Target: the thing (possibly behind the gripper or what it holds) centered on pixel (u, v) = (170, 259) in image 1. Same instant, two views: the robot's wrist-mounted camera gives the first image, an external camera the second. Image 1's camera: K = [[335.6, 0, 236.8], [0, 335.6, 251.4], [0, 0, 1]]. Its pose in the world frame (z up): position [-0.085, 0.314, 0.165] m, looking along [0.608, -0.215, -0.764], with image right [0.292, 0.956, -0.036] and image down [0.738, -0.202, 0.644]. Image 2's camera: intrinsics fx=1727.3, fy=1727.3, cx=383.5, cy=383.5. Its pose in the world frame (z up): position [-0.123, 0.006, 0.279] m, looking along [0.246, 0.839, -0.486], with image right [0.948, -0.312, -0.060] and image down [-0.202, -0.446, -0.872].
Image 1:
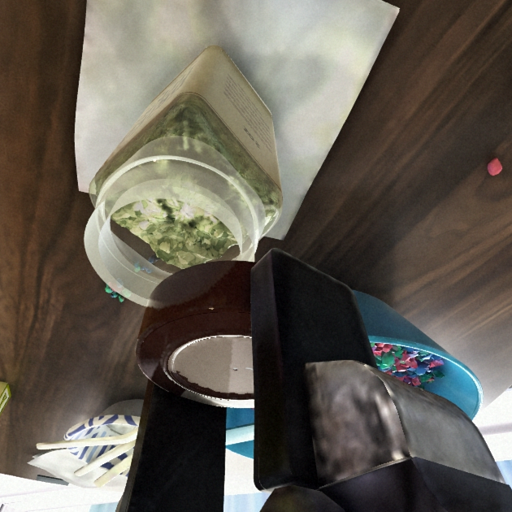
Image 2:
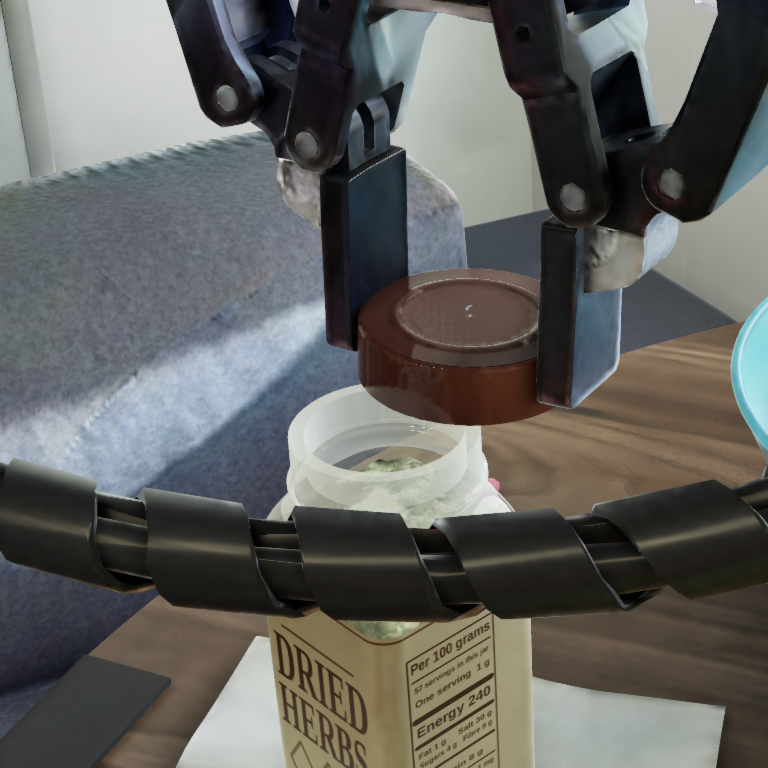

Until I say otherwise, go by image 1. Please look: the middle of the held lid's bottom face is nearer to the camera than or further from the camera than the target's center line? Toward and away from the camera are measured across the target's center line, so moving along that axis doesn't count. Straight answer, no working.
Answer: Further
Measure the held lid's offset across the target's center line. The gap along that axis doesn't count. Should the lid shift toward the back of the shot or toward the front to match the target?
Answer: Toward the front
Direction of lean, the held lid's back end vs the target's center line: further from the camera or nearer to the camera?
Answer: Further
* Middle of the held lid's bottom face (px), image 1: (237, 322)
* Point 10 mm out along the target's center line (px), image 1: (161, 292)
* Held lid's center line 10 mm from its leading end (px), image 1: (235, 359)
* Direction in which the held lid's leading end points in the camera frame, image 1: [0.04, -0.69, 0.73]
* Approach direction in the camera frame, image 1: [0.04, -0.64, 0.76]
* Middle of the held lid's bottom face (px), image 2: (468, 370)
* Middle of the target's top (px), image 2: (384, 428)
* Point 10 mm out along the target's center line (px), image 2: (381, 383)
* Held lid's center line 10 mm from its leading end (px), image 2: (469, 325)
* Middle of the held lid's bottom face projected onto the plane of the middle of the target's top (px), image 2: (469, 385)
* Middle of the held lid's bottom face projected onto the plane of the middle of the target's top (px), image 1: (237, 311)
